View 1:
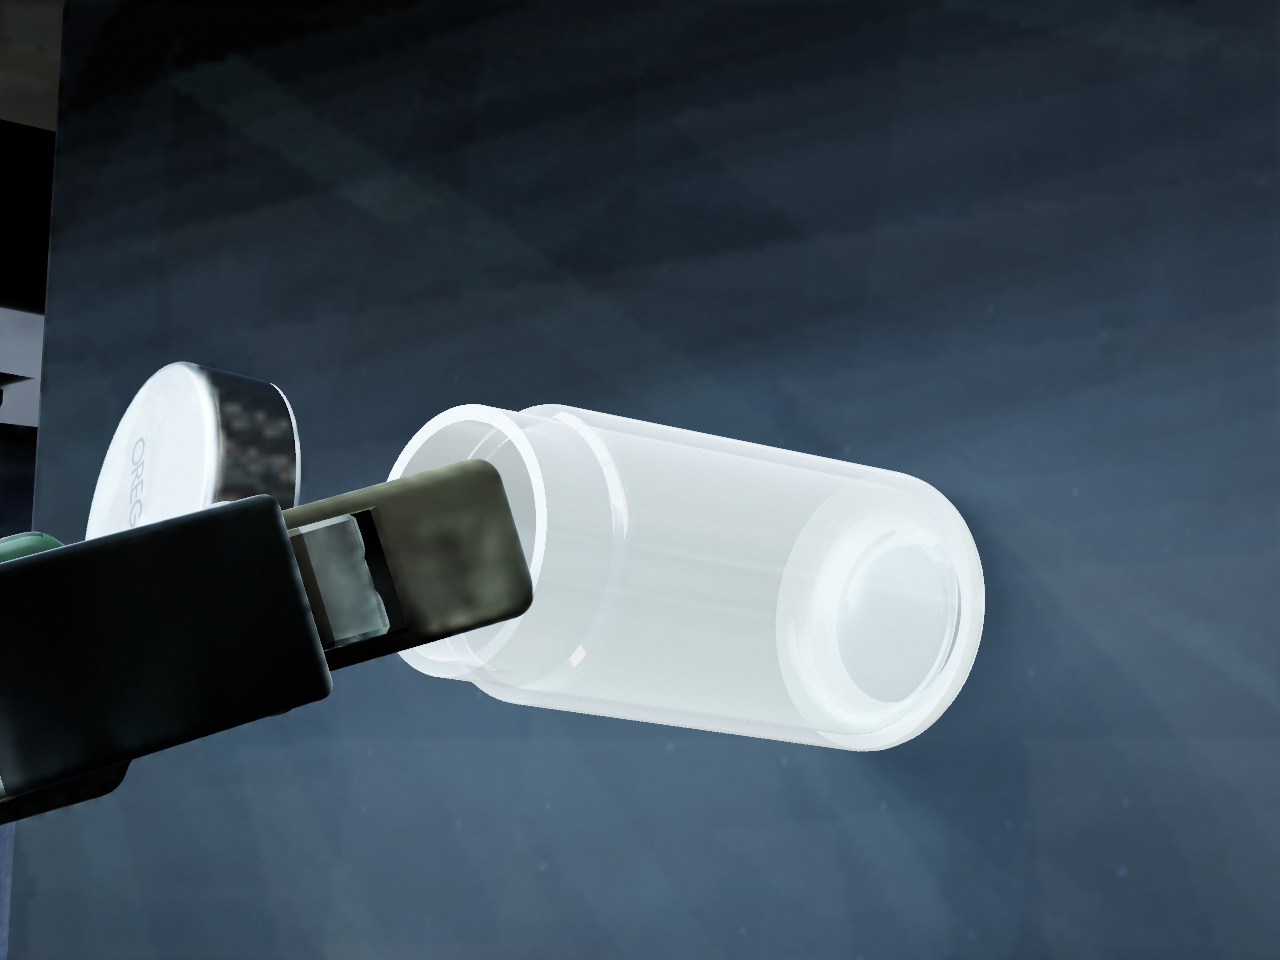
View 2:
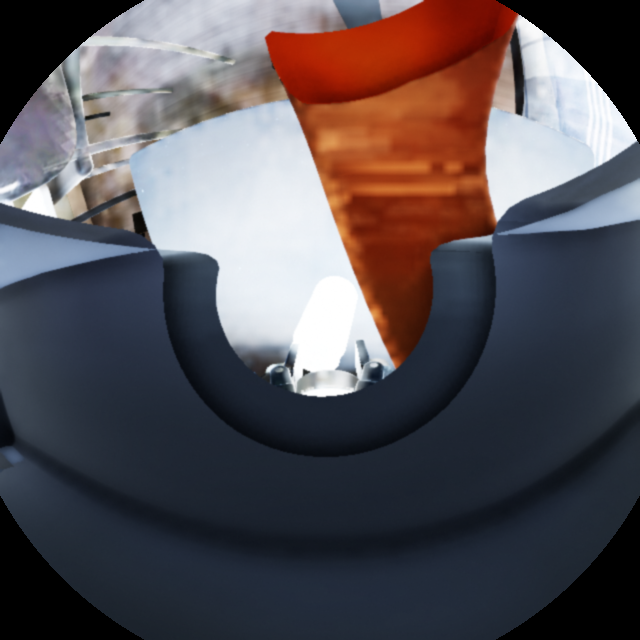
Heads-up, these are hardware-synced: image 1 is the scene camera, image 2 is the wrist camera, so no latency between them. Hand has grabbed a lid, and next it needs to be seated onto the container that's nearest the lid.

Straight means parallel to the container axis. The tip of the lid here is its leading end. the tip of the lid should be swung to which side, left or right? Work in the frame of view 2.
right
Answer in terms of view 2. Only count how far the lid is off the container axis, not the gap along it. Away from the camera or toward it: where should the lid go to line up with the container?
Away from it
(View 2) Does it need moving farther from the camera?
Yes.
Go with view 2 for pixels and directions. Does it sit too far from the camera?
No.
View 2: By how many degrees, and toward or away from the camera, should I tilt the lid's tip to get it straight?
2 degrees, away from the camera.
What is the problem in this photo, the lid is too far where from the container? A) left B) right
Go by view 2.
B
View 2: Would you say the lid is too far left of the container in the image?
No
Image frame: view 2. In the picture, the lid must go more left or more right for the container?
More left
